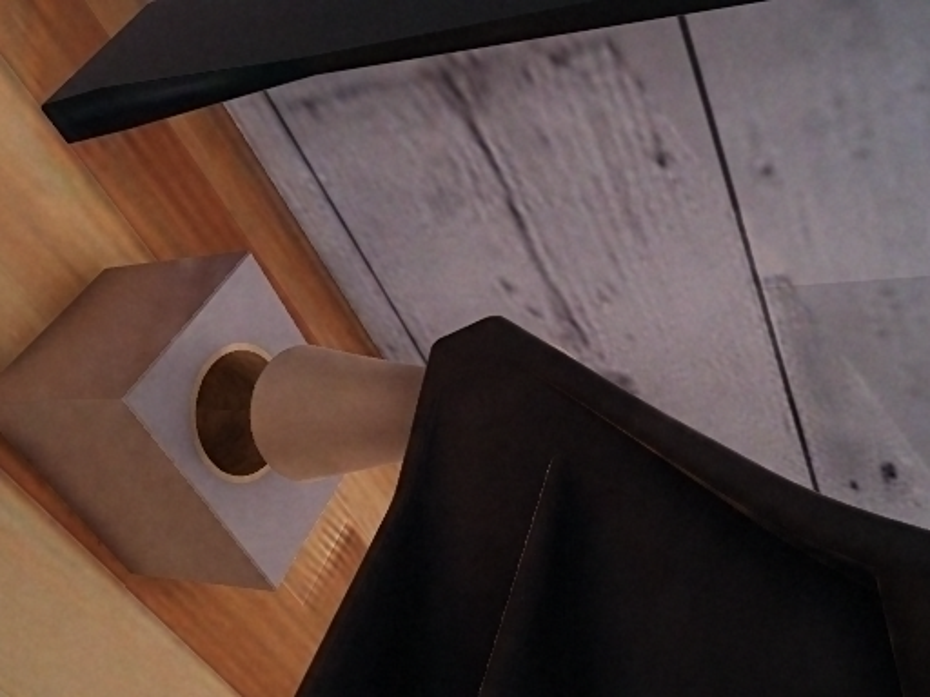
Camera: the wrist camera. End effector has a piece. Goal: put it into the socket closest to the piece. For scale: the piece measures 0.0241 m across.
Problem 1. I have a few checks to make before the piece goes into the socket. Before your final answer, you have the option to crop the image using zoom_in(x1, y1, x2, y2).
zoom_in(90, 160, 560, 630)
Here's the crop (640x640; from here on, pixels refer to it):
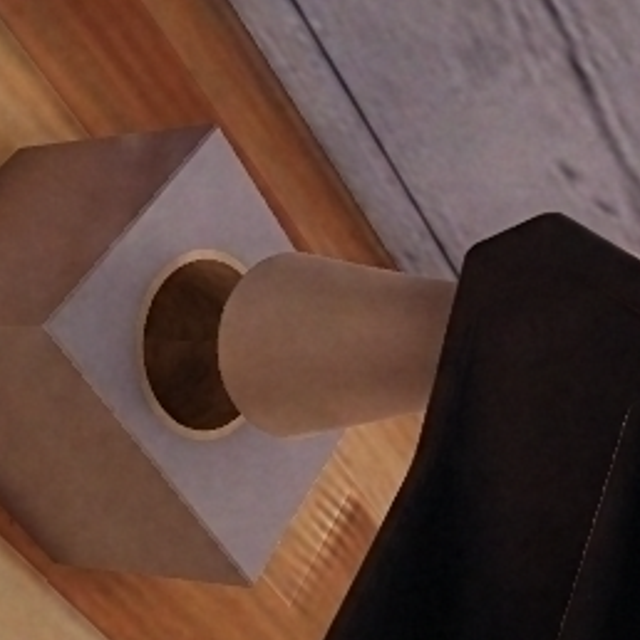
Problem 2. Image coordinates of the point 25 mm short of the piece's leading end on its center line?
x=428, y=344
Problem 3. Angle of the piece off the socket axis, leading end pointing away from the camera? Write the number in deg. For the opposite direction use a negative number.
10
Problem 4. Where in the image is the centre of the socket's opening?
x=208, y=344
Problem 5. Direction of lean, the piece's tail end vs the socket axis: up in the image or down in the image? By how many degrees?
0°
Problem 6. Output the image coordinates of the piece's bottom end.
x=292, y=345
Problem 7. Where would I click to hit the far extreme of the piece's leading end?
x=362, y=344
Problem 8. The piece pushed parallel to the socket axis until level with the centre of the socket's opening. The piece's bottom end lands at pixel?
x=164, y=345
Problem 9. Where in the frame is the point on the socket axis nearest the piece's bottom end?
x=334, y=343
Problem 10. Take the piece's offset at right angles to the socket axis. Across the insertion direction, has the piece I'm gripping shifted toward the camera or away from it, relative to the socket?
It has shifted toward the camera.
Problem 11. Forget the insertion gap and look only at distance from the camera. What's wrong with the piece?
Too close to the camera.
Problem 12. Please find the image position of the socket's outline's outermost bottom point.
x=207, y=430
